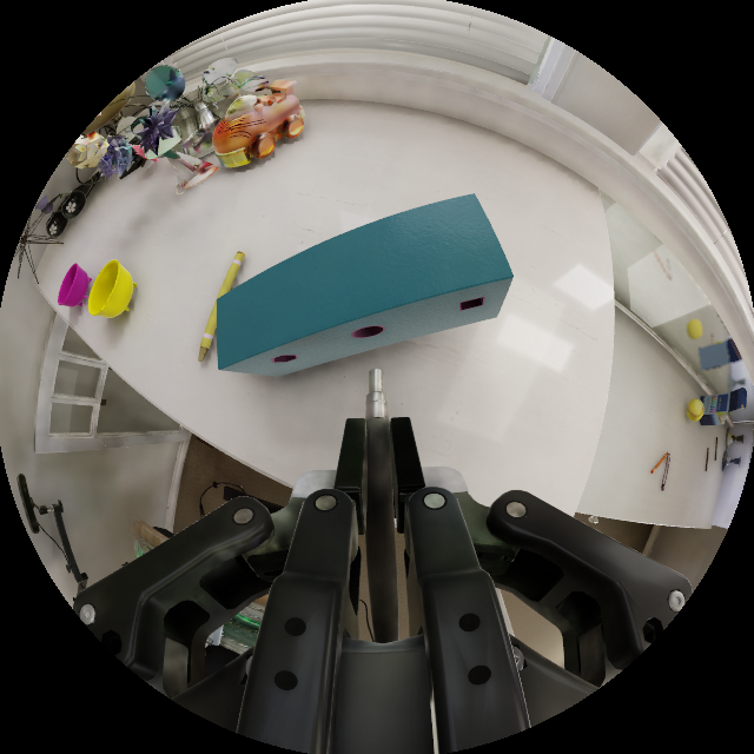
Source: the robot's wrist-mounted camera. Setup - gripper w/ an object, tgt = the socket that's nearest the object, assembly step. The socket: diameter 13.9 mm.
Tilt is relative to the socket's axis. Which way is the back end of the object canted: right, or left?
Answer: It's canted left.
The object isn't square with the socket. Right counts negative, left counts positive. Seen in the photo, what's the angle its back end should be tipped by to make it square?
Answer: -8°
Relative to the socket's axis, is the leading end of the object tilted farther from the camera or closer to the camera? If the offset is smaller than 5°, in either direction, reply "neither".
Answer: farther
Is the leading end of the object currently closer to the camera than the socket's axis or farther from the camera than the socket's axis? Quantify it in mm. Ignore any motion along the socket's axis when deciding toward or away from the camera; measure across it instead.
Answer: 0 mm
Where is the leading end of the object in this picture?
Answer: (376, 371)
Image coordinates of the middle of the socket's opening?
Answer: (368, 332)
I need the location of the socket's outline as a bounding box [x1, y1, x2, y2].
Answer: [352, 326, 383, 337]
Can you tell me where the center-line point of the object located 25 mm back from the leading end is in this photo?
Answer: (377, 428)
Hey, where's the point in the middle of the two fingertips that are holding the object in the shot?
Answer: (379, 441)
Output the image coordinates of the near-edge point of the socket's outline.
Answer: (367, 327)
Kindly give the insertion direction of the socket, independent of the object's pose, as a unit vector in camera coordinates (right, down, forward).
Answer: [-0.19, -0.97, 0.13]
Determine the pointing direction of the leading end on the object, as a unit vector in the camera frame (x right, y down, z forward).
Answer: [-0.03, -0.90, 0.43]
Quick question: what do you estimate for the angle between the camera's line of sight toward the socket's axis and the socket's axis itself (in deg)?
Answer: 72
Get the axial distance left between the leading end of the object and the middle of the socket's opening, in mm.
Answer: 18
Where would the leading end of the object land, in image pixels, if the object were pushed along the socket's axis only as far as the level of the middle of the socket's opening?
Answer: (368, 332)
